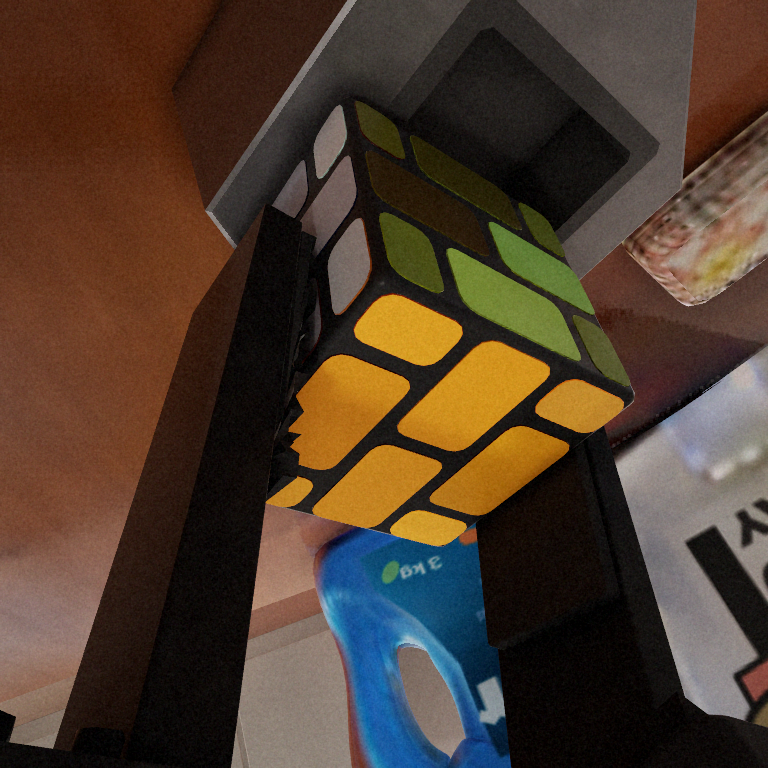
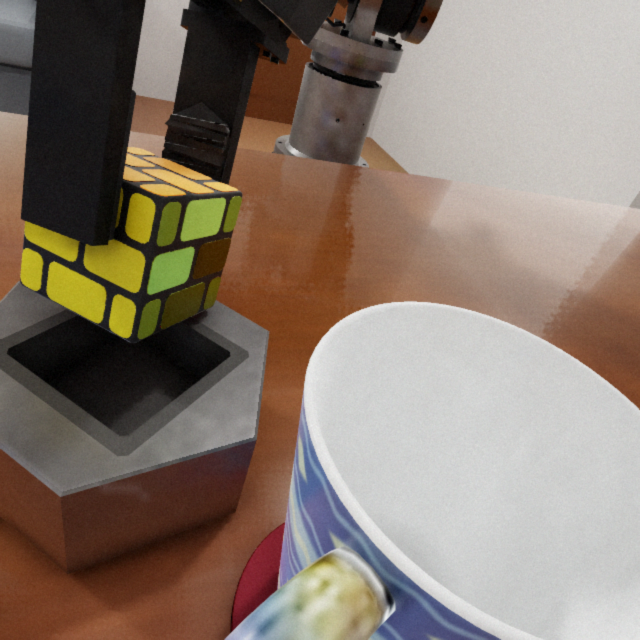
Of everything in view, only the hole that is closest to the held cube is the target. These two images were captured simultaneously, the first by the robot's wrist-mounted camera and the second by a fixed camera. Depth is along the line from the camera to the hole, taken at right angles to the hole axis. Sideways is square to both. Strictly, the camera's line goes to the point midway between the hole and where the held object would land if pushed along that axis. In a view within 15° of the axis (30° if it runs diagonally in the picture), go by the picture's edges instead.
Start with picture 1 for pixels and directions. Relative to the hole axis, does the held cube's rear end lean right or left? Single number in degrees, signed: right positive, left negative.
-7

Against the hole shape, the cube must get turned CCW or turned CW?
CW

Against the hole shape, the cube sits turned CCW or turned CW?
CCW

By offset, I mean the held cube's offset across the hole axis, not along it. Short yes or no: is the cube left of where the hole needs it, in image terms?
Yes

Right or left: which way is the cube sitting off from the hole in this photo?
left

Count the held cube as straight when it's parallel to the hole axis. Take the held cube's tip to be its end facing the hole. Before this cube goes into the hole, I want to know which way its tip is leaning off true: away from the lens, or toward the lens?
Away from the lens

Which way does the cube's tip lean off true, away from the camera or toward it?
Away
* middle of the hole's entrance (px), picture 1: (476, 199)
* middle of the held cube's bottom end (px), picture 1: (380, 255)
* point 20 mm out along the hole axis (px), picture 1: (514, 257)
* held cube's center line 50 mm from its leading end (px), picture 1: (418, 434)
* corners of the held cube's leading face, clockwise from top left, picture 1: (344, 87), (551, 217), (405, 370), (213, 292)
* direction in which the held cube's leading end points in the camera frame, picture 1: [-0.13, -0.73, 0.67]
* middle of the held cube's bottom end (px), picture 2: (125, 297)
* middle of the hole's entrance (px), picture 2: (127, 352)
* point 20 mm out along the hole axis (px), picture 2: (129, 310)
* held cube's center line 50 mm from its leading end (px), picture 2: (147, 175)
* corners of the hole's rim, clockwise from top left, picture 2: (2, 351), (130, 290), (233, 354), (123, 439)
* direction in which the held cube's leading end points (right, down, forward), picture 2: [-0.32, 0.87, 0.38]
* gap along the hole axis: 7.0 mm
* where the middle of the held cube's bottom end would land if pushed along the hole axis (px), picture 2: (124, 310)
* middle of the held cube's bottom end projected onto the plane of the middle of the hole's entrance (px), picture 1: (370, 234)

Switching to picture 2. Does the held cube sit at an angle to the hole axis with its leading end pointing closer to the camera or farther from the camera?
closer

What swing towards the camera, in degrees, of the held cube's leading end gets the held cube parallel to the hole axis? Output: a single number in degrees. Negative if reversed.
-11
